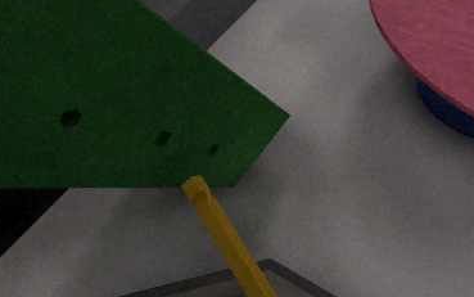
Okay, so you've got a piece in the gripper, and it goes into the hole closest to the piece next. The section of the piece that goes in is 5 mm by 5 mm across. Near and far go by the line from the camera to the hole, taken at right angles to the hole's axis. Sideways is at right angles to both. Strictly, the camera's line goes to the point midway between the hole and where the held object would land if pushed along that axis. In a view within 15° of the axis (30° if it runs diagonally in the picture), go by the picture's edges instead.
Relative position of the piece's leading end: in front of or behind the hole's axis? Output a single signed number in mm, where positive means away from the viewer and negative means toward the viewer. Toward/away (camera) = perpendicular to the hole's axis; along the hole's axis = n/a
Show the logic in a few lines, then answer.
Leading end at (191, 180), hole at (163, 138)
Gap along the axis ≈ 21.0 mm
Pushed straight in, it lands at (146, 136)
Its miss has a component of 12.8 px toward the viewer
Scale that way ≈ 1.68 px/mm
Offset = 12.8 / 1.68 = 7.6 mm
Answer: -7.6
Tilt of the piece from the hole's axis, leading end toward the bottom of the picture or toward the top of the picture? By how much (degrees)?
13 degrees up
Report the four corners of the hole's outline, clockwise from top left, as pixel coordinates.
(162, 130), (172, 133), (163, 146), (153, 144)
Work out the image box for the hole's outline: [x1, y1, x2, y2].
[153, 130, 172, 146]
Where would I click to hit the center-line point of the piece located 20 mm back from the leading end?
(228, 241)
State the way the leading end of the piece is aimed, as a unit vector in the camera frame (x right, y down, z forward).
[-0.52, -0.79, 0.32]
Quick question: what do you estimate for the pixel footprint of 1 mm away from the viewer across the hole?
1.6
